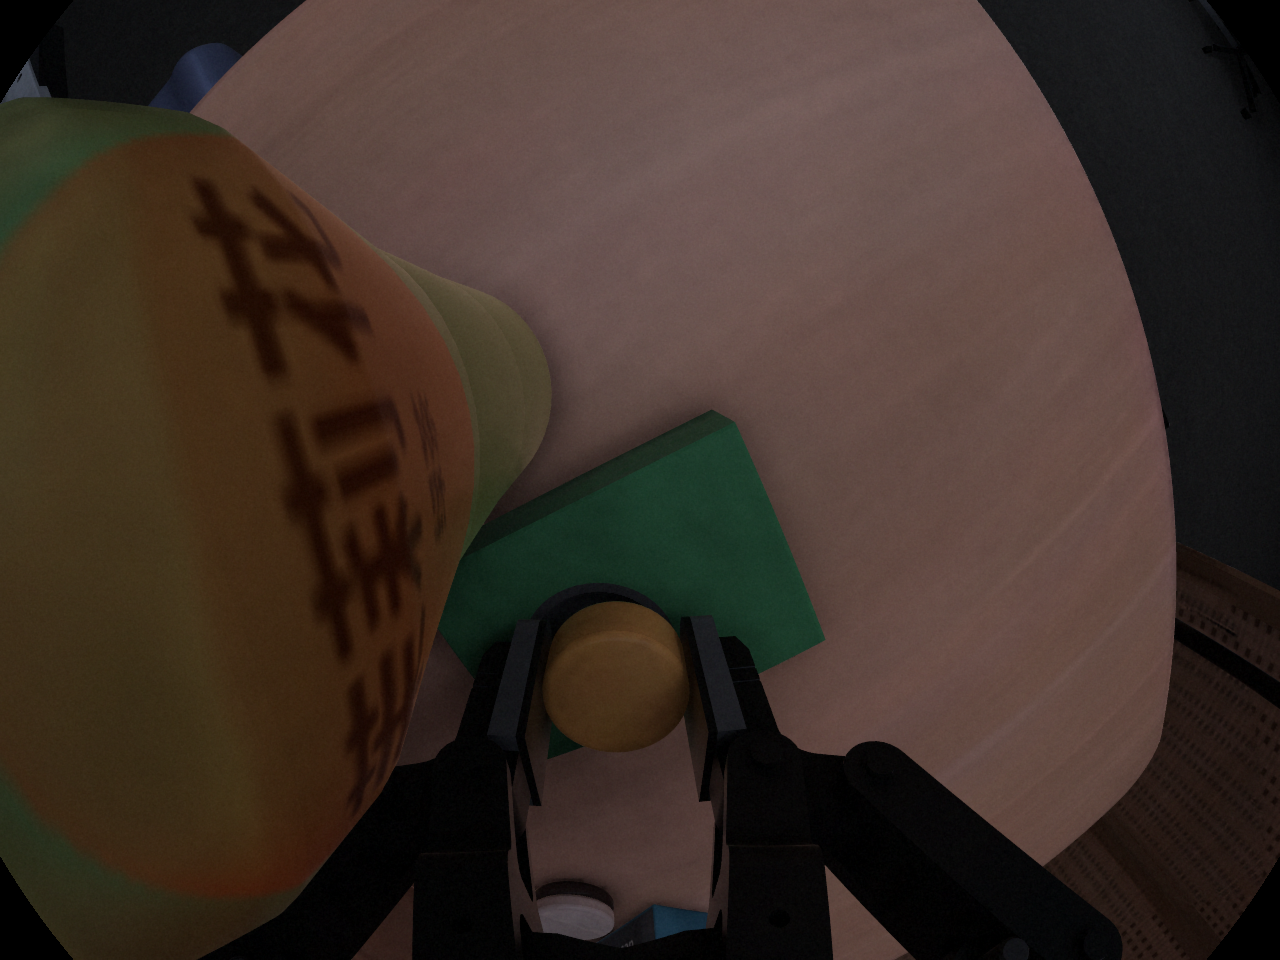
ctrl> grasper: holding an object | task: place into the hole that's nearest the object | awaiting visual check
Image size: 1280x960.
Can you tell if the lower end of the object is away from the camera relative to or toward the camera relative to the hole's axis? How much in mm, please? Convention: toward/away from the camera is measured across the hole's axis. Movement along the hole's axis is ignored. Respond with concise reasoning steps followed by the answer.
Leading end at (616, 660), hole at (600, 651)
Gap along the axis ≈ 16.3 mm
Pushed straight in, it lands at (615, 625)
Its miss has a component of 26.2 px toward the camera
Scale that way ≈ 3.21 px/mm
Offset = 26.2 / 3.21 = 8.2 mm
So: toward, 8.2 mm
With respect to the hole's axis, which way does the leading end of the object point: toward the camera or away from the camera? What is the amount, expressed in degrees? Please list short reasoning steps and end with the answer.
Leading end at (616, 660)
10 mm back along its center line: (616, 682)
If it were straight, that would be at (617, 685)
The difference has a component of 3.0 px toward the camera
At about 3.68 px/mm, that's 3.0 / 3.68 = 0.8 mm
Its rear end leans asin(0.8 / 10) = 5° that way, so its leading end points away from the camera
So: away, 5 degrees
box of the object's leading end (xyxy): [549, 599, 683, 714]
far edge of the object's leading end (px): (615, 714)
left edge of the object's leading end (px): (549, 658)
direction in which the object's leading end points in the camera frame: [-0.04, -0.16, 0.99]
